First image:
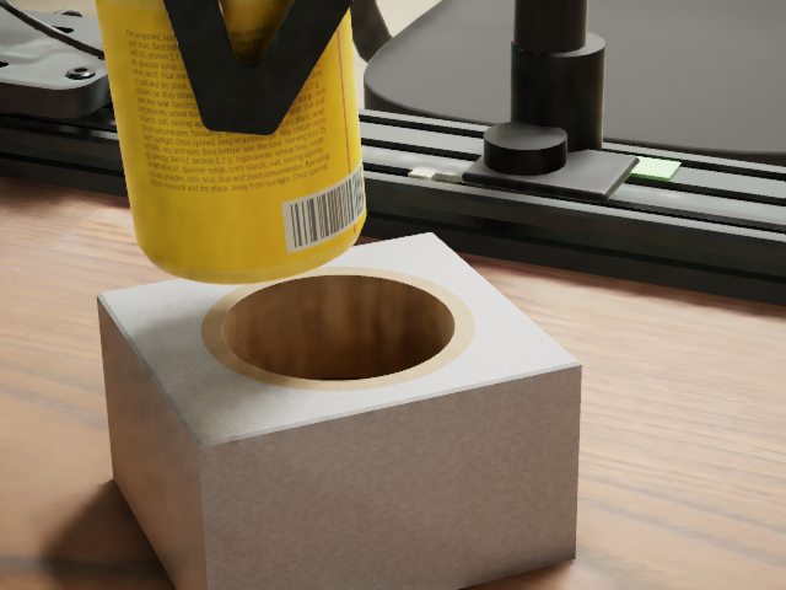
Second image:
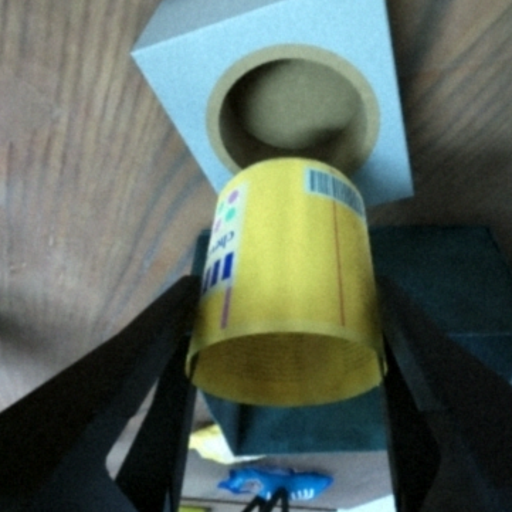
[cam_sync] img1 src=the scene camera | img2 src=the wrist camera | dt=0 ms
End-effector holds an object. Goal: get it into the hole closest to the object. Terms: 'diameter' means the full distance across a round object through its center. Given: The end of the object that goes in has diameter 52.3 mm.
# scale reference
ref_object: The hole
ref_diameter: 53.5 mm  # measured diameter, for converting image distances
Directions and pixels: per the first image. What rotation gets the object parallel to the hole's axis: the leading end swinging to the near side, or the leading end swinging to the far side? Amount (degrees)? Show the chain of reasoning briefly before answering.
If it were straight, the object would be seen about 66° from end-on
It's seen about 67° from end-on
Its rear end leans 67 - 66 = 1° to the far side, so its leading end points to the near side
=> Far side, 1 degree
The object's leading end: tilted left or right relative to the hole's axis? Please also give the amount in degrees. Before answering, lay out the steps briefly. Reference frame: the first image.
Leading end at (253, 243)
50 mm back along its center line: (226, 22)
If it were straight, that would be at (242, 21)
The difference has a component of 16.7 px left
At about 4.85 px/mm, that's 16.7 / 4.85 = 3.4 mm
Its rear end leans asin(3.4 / 50) = 4° that way, so its leading end points right
=> Right, 4 degrees
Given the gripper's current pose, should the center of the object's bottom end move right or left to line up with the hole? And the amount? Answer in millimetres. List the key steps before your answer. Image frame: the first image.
Leading end at (253, 243), hole at (338, 324)
Gap along the axis ≈ 20.3 mm
Pushed straight in, it lands at (258, 326)
Its miss has a component of 80.2 px left
Scale that way ≈ 4.49 px/mm
Offset = 80.2 / 4.49 = 17.9 mm
=> Right, 17.9 mm
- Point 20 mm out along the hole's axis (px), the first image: (335, 242)
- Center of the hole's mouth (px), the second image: (293, 131)
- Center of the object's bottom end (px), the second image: (291, 205)
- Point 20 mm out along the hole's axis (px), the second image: (293, 164)
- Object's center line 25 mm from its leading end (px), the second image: (290, 261)
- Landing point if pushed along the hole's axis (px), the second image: (291, 171)
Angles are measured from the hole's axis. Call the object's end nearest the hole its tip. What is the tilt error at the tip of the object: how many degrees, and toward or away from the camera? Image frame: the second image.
4° toward the camera
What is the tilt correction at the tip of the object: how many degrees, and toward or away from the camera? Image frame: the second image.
4° away from the camera
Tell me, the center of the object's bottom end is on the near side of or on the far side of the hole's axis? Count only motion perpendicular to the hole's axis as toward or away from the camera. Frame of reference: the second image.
Far side
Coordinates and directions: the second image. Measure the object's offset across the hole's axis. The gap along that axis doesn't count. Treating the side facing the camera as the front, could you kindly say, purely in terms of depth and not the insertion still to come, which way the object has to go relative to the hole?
Toward the front
